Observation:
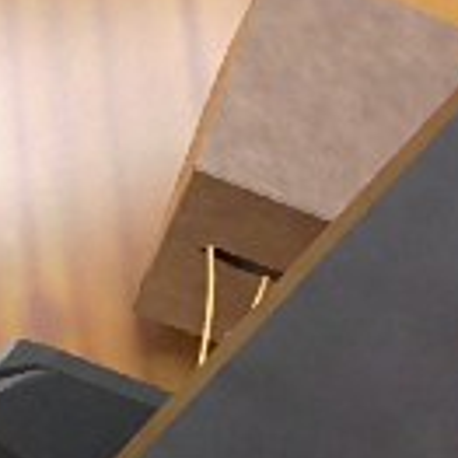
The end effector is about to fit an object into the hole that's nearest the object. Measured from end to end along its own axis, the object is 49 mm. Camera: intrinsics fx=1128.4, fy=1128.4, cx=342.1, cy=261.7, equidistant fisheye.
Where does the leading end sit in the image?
[272, 280]

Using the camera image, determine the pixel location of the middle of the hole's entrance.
[273, 275]

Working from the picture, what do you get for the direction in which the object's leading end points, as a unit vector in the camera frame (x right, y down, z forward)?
[0.17, -0.78, 0.60]

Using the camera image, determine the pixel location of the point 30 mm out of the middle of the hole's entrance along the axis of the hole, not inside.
[222, 453]

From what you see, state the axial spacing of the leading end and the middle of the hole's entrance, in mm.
1.1

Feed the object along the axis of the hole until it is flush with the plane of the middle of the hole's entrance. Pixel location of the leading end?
[273, 274]

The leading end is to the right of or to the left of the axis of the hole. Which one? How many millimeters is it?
0.0 mm

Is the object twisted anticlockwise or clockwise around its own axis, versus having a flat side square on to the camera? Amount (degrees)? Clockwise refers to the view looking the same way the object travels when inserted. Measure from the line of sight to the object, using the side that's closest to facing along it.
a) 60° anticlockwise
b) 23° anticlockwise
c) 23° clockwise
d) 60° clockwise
c

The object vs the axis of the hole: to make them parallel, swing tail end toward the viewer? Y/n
No
